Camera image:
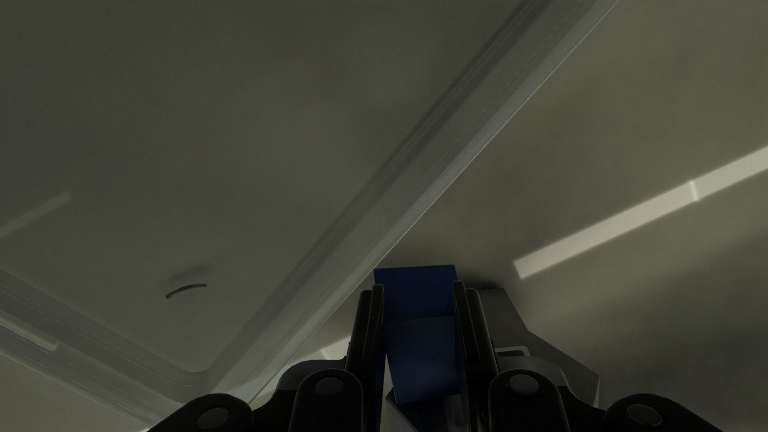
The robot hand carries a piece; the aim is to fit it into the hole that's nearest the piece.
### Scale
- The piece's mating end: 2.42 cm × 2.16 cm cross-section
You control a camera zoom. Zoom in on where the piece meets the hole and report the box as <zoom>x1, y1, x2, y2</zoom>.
<zoom>170, 32, 570, 432</zoom>
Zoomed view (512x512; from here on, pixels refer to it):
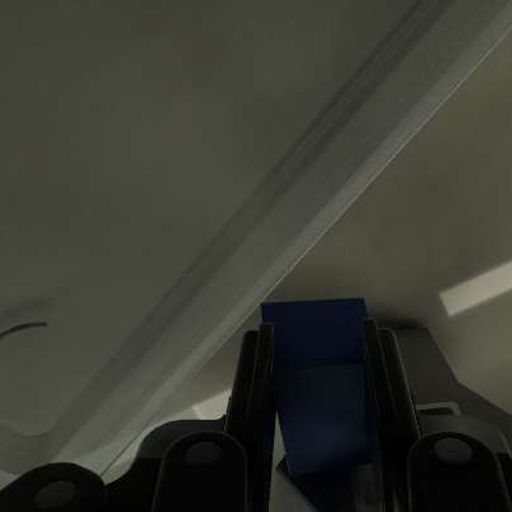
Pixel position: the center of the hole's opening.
(411, 452)
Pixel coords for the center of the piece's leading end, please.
(327, 435)
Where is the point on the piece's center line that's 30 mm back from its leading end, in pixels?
(317, 320)
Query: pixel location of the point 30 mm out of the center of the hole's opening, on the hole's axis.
(405, 335)
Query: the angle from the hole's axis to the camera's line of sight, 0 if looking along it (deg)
48 degrees
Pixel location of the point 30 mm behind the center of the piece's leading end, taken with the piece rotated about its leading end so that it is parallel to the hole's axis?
(314, 321)
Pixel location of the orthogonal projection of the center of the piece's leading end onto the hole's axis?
(411, 443)
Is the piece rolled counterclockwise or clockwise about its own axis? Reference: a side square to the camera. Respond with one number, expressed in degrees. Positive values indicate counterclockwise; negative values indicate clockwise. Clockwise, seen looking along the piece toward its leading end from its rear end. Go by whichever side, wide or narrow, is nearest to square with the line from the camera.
6
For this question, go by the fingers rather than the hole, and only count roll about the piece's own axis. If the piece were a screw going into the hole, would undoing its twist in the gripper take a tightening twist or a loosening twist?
It would take a tightening twist of 9 degrees.
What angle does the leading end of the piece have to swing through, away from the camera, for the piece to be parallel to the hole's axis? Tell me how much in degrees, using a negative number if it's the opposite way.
0
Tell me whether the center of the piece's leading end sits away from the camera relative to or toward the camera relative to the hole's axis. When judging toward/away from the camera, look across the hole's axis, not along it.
away
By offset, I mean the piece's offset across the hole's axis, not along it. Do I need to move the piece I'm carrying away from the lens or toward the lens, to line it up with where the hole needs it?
I need to move it toward the lens.
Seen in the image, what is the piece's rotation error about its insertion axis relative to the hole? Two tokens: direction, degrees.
anticlockwise 5
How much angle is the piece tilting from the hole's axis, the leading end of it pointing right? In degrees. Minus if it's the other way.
-1
